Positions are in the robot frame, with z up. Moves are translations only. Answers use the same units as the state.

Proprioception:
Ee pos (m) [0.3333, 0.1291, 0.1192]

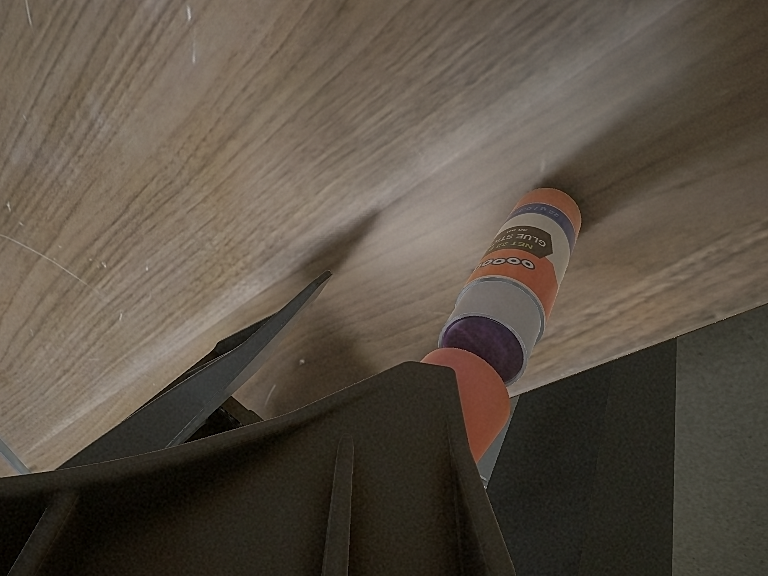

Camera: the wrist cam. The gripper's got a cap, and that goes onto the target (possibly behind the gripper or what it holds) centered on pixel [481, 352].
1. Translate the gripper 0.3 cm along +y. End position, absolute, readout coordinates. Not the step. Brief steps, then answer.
Now at [0.3333, 0.1291, 0.1192]
Move by [0.0000, 0.0030, 0.0000]
x: 0.3333 + 0.0000 = 0.3333
y: 0.1291 + 0.0030 = 0.1321
z: 0.1192 + 0.0000 = 0.1192
Answer: [0.3333, 0.1321, 0.1192]
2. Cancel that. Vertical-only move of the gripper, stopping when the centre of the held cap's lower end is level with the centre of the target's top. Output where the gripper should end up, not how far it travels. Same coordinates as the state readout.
[0.3333, 0.1291, 0.1100]
